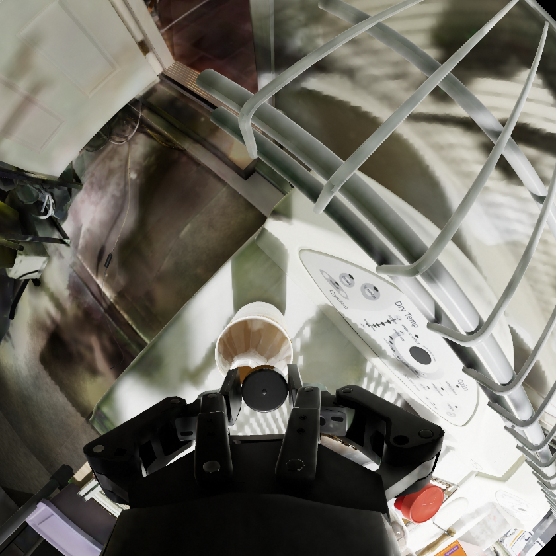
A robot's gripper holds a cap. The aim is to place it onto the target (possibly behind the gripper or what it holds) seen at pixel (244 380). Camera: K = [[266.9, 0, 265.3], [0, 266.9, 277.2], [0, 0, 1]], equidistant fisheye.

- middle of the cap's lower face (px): (265, 386)
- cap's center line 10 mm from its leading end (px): (264, 390)
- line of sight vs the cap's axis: 16°
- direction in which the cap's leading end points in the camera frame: [0.05, 0.14, 0.99]
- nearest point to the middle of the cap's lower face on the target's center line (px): (244, 381)
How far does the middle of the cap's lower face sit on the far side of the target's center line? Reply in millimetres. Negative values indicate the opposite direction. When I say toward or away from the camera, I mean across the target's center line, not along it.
0.5
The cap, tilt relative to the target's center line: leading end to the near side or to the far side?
far side
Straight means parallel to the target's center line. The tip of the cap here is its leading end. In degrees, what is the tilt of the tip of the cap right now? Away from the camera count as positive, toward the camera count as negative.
+9°
